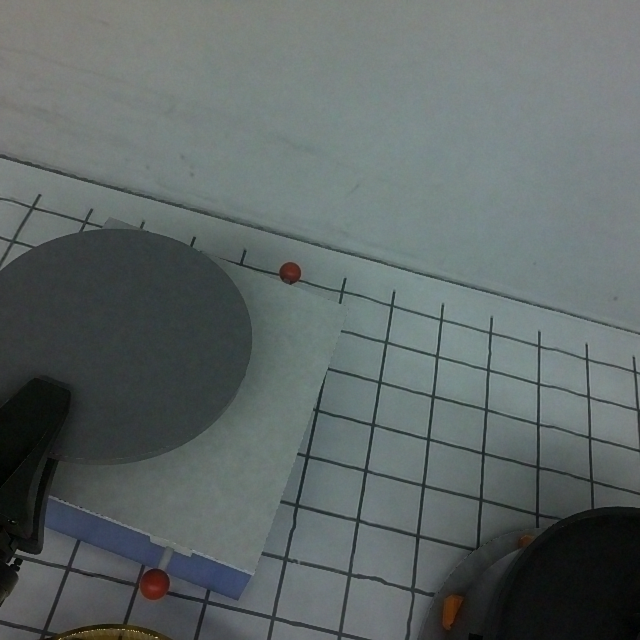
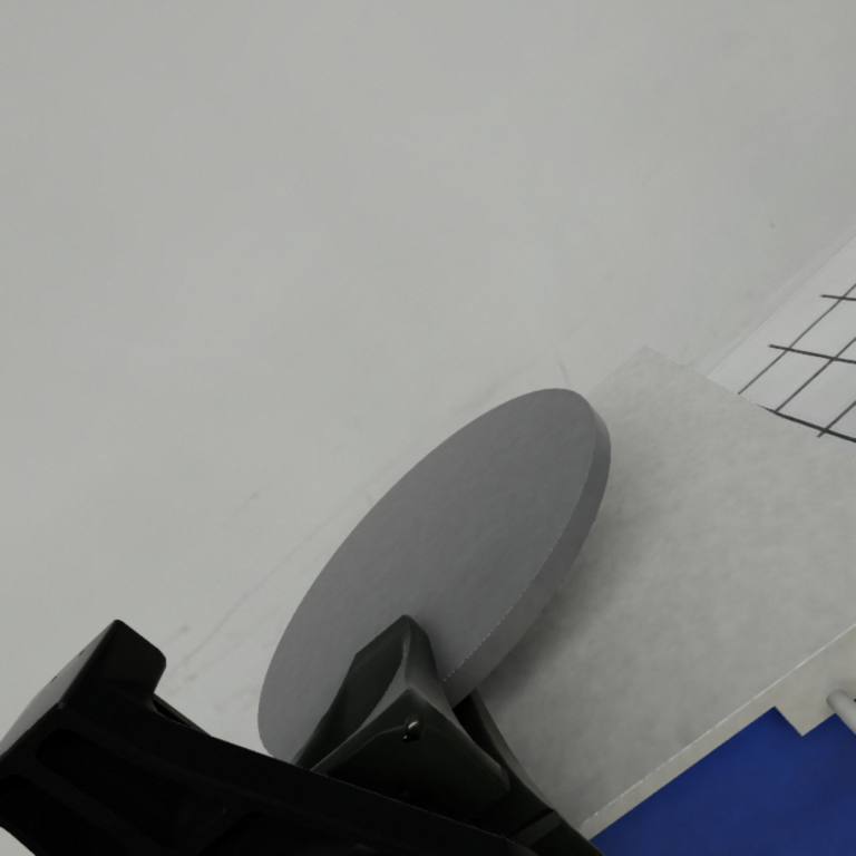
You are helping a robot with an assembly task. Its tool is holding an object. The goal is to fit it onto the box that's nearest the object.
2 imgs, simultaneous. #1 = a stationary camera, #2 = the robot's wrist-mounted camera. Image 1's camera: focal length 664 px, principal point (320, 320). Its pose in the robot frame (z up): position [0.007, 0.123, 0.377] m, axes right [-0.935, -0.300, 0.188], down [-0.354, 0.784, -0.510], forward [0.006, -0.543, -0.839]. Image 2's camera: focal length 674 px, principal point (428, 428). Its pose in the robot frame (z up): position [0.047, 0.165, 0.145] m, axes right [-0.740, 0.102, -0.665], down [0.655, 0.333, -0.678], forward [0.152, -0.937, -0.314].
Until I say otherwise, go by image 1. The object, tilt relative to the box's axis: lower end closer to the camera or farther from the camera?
closer

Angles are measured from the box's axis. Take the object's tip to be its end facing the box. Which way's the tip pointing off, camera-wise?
Toward the camera.

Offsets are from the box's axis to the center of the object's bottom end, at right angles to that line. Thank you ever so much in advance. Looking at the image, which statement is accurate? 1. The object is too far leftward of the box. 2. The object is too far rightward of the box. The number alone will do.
1

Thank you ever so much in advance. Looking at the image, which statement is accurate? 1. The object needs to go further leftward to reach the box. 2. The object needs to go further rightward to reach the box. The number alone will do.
2

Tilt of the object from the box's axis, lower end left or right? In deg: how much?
left, 1°
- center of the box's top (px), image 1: (172, 372)
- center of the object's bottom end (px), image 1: (115, 337)
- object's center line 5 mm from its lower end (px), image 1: (114, 332)
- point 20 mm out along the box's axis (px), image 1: (172, 357)
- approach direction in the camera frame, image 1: [-0.19, 0.51, 0.84]
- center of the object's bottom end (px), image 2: (429, 561)
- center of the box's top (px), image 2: (556, 561)
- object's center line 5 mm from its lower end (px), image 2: (418, 552)
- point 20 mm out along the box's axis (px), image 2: (522, 526)
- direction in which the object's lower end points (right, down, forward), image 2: [0.69, 0.68, 0.24]
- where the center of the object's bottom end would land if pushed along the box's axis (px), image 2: (500, 627)
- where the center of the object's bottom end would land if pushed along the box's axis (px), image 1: (119, 368)

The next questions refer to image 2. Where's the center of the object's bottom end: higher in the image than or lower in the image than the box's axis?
lower

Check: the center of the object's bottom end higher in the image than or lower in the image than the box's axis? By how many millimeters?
lower, 31 mm
